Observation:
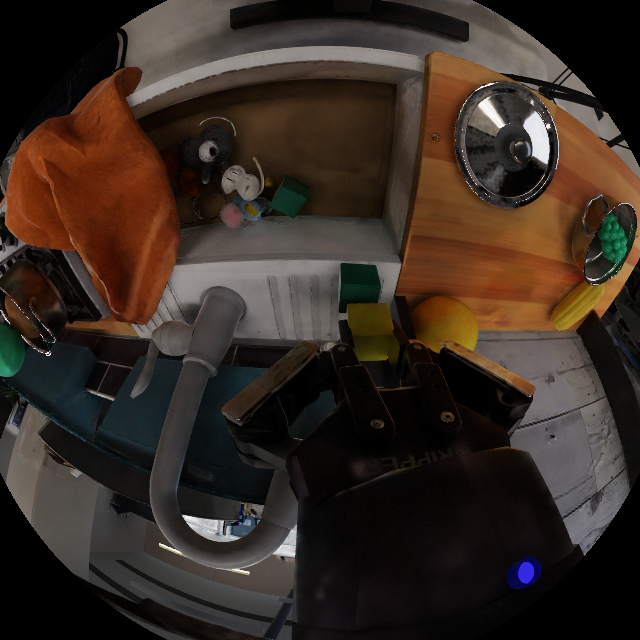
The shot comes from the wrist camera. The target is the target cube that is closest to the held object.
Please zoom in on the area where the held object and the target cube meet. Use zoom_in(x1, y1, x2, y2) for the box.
zoom_in(320, 250, 420, 350)
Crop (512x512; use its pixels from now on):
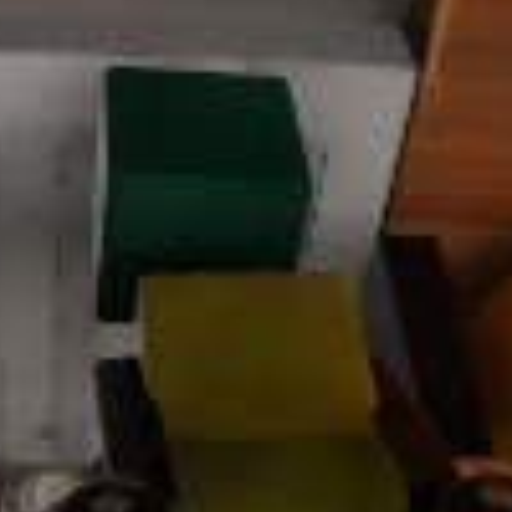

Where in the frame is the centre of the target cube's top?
[202, 262]

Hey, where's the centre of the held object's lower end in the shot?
[233, 343]

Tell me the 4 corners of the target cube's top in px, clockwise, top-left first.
[109, 179], [319, 191], [282, 335], [94, 327]

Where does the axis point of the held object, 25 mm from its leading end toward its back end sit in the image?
[254, 483]

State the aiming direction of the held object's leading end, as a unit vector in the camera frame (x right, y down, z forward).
[0.01, -0.74, 0.67]

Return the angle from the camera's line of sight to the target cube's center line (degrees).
43°

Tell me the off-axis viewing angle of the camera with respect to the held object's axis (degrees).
48°

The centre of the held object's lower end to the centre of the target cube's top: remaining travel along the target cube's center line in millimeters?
11 mm

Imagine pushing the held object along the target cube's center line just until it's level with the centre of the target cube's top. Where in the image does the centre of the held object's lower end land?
[227, 290]

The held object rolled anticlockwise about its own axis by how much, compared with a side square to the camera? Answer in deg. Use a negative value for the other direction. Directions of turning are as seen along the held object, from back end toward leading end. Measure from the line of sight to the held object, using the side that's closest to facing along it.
-12

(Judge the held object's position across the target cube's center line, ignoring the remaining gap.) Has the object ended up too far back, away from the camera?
Yes

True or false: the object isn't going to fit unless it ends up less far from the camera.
True

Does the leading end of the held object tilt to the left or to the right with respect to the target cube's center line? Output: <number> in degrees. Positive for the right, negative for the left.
-2

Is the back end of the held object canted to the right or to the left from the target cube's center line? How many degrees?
right, 2°

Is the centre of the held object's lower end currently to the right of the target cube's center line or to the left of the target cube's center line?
right

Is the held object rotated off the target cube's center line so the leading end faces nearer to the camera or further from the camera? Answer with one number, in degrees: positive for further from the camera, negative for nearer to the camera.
0

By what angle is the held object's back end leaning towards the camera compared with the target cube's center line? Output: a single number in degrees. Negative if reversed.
0

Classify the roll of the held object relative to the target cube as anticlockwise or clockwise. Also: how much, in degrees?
anticlockwise, 3°
